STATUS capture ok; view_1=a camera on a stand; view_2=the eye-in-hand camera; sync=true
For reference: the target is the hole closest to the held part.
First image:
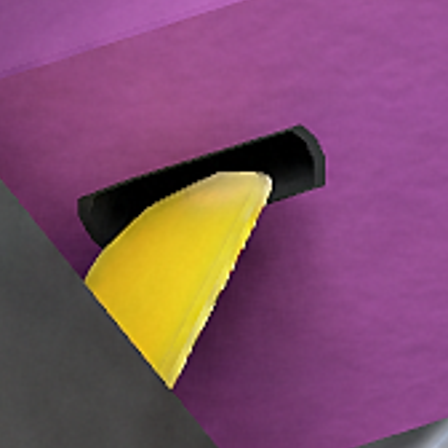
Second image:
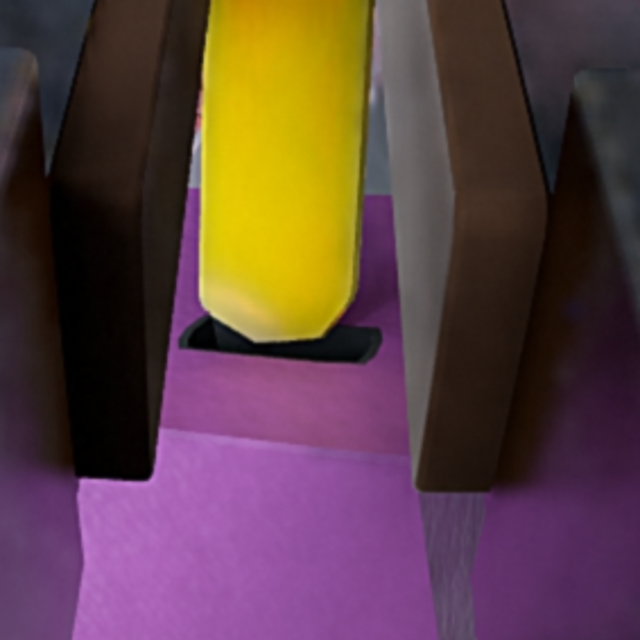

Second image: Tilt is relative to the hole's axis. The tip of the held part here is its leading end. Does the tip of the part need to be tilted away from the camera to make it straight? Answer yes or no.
no
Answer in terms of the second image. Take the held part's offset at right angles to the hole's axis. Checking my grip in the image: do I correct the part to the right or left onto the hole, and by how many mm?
Right, 0.6 mm
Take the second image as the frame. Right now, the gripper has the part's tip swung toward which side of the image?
Left
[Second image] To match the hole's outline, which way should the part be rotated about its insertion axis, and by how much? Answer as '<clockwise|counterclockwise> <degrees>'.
clockwise 7.9
